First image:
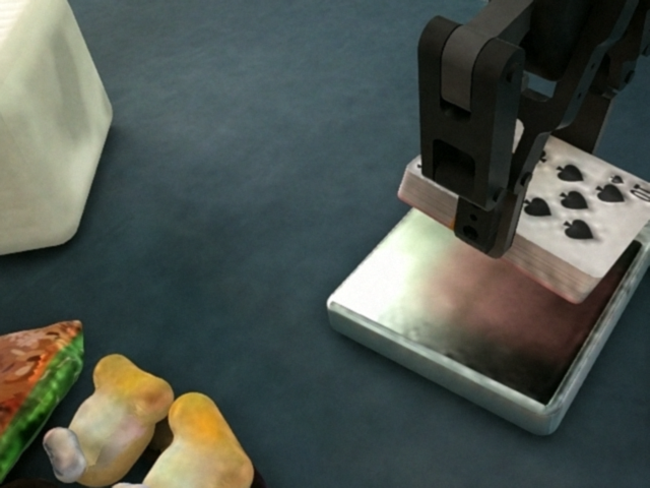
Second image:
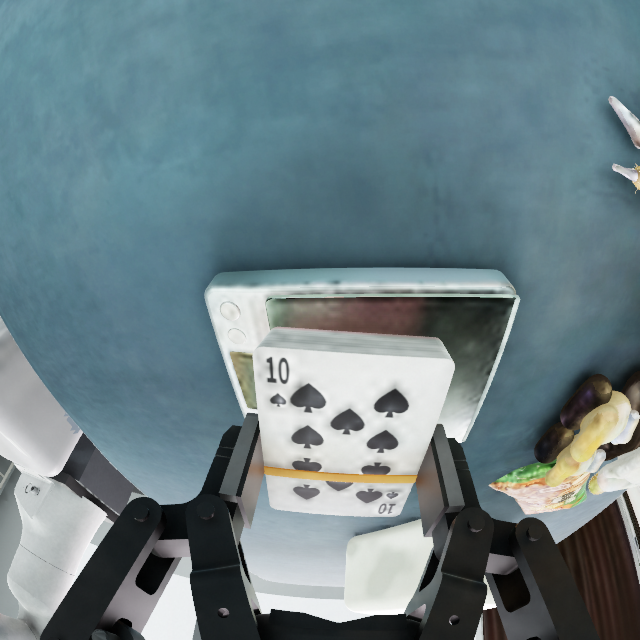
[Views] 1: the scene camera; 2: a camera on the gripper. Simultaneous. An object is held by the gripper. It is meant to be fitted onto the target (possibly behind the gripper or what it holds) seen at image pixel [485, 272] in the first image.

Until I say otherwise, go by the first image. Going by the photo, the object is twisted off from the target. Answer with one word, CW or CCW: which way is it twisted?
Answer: CW
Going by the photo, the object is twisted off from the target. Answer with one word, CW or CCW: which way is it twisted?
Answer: CW
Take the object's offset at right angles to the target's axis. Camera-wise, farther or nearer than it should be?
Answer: Farther
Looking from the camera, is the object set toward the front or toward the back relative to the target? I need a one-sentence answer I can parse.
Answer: It is set toward the back.
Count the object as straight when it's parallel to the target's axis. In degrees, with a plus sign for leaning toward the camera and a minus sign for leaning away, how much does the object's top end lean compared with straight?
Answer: +4°
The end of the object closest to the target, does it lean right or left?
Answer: It leans left.
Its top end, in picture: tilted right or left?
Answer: right
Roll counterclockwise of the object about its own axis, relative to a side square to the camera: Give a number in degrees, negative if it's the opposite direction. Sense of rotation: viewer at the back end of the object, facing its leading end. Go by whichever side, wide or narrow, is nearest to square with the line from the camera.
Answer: -20
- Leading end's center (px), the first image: (518, 208)
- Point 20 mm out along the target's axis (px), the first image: (487, 238)
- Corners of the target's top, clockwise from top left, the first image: (445, 176), (643, 242), (543, 410), (327, 302)
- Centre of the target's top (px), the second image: (389, 390)
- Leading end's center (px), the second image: (346, 428)
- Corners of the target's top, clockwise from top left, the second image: (263, 299), (520, 298), (464, 442), (293, 445)
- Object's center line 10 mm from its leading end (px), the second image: (346, 447)
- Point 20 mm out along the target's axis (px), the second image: (392, 426)
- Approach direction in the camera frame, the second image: [0.07, -0.58, 0.81]
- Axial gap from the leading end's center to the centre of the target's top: 23.9 mm
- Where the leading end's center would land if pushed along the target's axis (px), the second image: (347, 383)
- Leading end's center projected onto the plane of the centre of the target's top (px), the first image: (515, 249)
